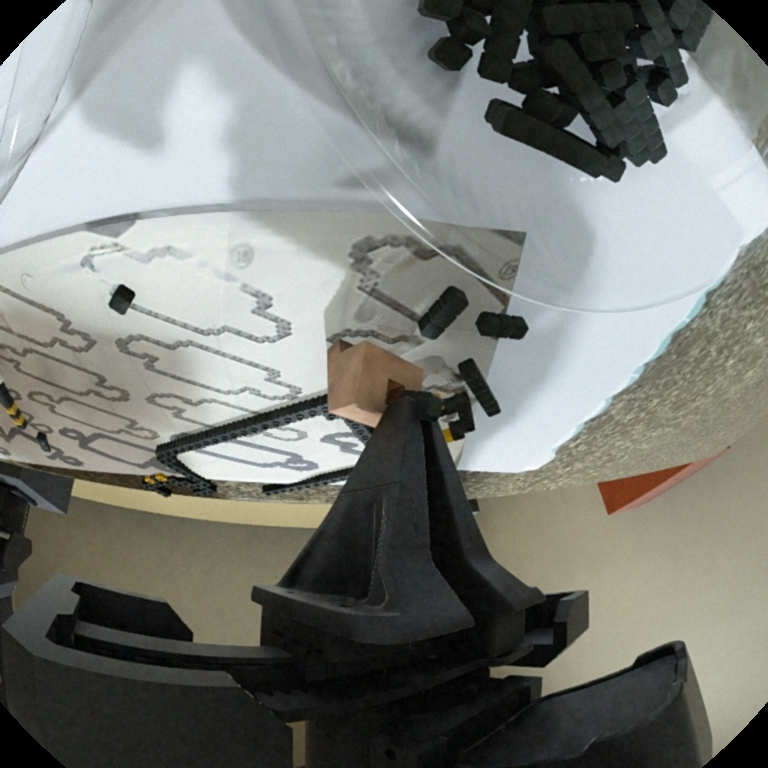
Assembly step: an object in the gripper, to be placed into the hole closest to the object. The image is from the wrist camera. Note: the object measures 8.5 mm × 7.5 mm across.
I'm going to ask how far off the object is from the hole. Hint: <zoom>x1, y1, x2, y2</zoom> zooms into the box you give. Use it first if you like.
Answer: <zoom>360, 350, 460, 450</zoom>
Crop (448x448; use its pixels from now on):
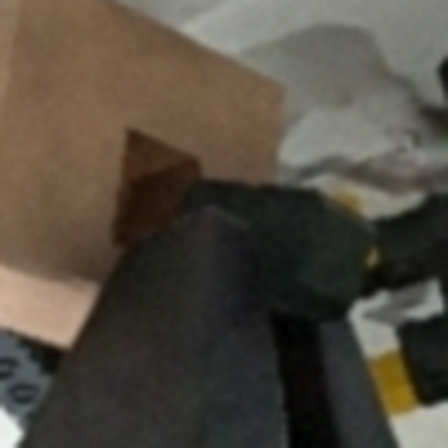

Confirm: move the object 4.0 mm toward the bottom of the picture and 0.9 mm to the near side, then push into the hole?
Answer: No. That move goes the wrong way. Tilt the object's tail end 14 deg toward the top of the picture and 5 deg to the far side, pivoting on its leading end. Twist it 3 deg counterclockwise, as seen from its tail end. Shift the object 4.0 mm toward the top of the picture and 0.9 mm to the near side. Then push it straight in.

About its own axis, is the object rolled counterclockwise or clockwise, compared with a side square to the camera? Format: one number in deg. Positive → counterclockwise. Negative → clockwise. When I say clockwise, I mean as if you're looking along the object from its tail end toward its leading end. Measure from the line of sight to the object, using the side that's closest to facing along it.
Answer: -15

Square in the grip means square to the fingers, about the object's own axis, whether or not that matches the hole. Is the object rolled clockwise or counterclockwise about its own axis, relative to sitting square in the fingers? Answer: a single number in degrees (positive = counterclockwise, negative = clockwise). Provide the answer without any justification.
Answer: -1

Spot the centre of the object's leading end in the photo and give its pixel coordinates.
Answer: (201, 241)

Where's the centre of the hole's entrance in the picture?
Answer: (162, 201)

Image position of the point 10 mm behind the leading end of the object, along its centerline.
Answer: (287, 253)

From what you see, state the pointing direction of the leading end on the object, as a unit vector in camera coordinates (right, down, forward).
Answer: [-0.61, -0.04, 0.79]

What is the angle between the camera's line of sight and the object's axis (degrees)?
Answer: 42 deg

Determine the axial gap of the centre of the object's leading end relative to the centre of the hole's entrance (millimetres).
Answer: 2.3 mm

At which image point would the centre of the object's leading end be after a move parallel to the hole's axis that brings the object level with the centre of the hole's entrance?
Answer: (182, 246)

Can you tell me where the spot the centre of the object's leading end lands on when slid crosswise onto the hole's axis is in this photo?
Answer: (180, 196)
